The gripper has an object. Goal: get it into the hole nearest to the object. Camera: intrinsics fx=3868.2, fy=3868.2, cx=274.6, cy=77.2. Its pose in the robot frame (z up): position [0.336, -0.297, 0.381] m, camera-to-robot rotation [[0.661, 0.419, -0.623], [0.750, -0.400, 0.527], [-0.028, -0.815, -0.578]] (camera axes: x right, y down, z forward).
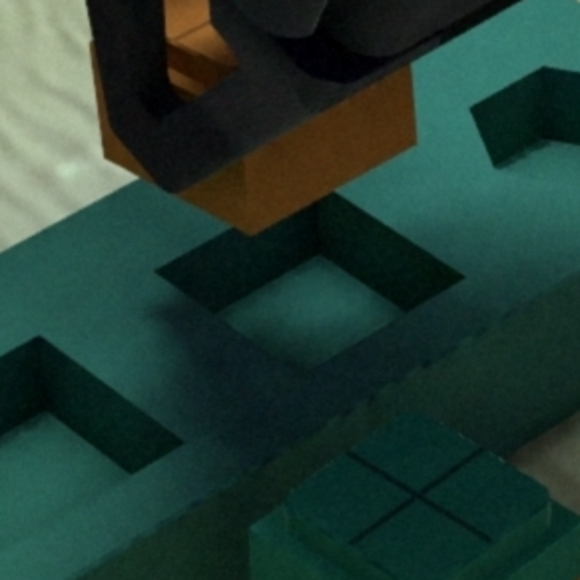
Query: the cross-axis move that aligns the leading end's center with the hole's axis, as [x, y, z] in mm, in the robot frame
[-2.3, 10.5, 0.0]

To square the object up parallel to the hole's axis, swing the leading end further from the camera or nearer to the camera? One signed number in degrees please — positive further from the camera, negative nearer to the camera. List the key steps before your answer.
Leading end at (260, 151)
10 mm back along its center line: (253, 90)
If it were straight, that would be at (258, 93)
The difference has a component of 3.9 px further from the camera
At about 4.15 px/mm, that's 3.9 / 4.15 = 0.9 mm
Its rear end leans asin(0.9 / 10) = 5° that way, so its leading end points nearer to the camera
Answer: +5

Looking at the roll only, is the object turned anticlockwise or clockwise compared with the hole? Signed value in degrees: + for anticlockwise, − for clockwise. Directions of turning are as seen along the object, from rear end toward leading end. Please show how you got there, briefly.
Across its leading end, its midline runs from (175, 196) to (342, 107)
Matched to the hole, that would run from (174, 196) to (343, 107)
So it's rolled about 1° anticlockwise
Answer: +1

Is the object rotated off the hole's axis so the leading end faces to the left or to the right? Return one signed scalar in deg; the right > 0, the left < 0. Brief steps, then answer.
Leading end at (260, 151)
10 mm back along its center line: (253, 90)
If it were straight, that would be at (258, 93)
The difference has a component of 4.2 px to the left
At about 7.14 px/mm, that's 4.2 / 7.14 = 0.6 mm
Its rear end leans asin(0.6 / 10) = 3° that way, so its leading end points to the right
Answer: +3

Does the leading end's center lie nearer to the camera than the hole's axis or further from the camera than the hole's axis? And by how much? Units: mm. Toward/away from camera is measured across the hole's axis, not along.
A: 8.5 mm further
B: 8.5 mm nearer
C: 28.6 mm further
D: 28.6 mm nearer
B

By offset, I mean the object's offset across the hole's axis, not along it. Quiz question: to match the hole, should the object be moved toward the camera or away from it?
Away from it

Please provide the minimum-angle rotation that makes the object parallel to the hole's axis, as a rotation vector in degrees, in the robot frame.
[1, 6, 0]

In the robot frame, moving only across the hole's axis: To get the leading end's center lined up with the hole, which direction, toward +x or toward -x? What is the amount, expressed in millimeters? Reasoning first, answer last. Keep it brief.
Move to the right ≈ 6.5 mm, along [0.65, 0.76, 0.00]
Move further from the camera ≈ 8.5 mm, along [-0.76, 0.65, 0.00]
x: 6.5 × 0.65 + 8.5 × -0.76 = -2.2 mm
Answer: 2.2 mm -x

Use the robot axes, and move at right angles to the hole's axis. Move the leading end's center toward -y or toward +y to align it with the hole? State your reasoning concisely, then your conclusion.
Move to the right ≈ 6.5 mm, along [0.65, 0.76, 0.00]
Move further from the camera ≈ 8.5 mm, along [-0.76, 0.65, 0.00]
y: 6.5 × 0.76 + 8.5 × 0.65 = 10.5 mm
Answer: +y

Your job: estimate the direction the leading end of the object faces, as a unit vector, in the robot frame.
[0.11, -0.02, -0.99]
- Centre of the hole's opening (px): (309, 274)
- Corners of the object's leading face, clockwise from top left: (102, 158), (268, 71), (418, 144), (251, 236)
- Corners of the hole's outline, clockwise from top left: (152, 271), (317, 179), (466, 277), (301, 375)
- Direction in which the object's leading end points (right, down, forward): [0.09, 0.86, 0.50]
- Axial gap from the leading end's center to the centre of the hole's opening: 29.1 mm
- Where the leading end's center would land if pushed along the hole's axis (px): (266, 311)
